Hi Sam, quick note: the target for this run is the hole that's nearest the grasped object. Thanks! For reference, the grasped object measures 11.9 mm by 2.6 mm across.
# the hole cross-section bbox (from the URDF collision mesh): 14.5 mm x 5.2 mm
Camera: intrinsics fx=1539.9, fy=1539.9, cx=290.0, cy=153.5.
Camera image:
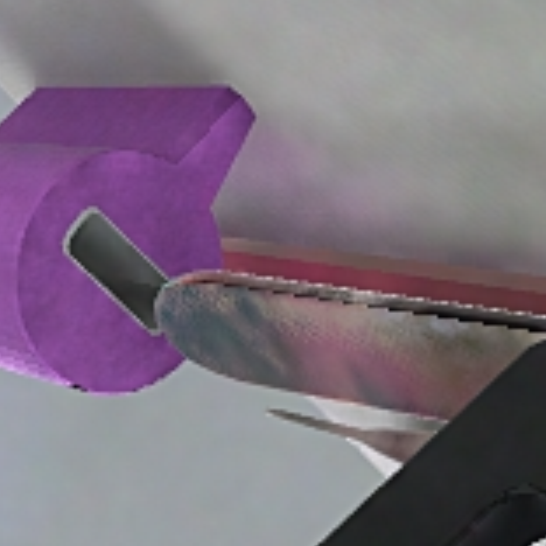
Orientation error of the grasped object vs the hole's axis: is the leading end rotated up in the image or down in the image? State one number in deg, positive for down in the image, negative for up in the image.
+1
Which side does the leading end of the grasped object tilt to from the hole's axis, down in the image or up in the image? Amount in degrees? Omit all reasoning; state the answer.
down, 1 degree
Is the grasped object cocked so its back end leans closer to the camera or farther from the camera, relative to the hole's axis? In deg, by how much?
farther, 7 degrees
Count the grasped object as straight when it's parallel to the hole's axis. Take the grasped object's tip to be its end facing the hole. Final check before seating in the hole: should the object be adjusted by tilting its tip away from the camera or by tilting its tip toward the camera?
It should be adjusted by tilting its tip 7° away from the camera.
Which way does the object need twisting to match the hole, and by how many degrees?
Counterclockwise, 23°
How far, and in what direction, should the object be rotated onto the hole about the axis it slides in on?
23 degrees counterclockwise
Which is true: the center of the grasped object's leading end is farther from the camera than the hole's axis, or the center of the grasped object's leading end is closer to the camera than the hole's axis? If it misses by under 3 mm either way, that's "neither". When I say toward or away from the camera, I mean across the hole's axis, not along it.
farther
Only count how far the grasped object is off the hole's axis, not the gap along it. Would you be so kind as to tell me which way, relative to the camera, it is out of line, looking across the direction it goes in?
Away from the camera
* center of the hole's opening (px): [124, 272]
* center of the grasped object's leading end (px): [162, 316]
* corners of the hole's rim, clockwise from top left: [92, 207], [182, 295], [155, 335], [62, 248]
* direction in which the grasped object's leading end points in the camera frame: [-0.71, -0.03, 0.70]
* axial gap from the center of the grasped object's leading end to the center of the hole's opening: 2.4 mm
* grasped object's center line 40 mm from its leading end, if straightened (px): [439, 371]
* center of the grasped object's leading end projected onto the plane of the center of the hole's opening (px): [149, 313]
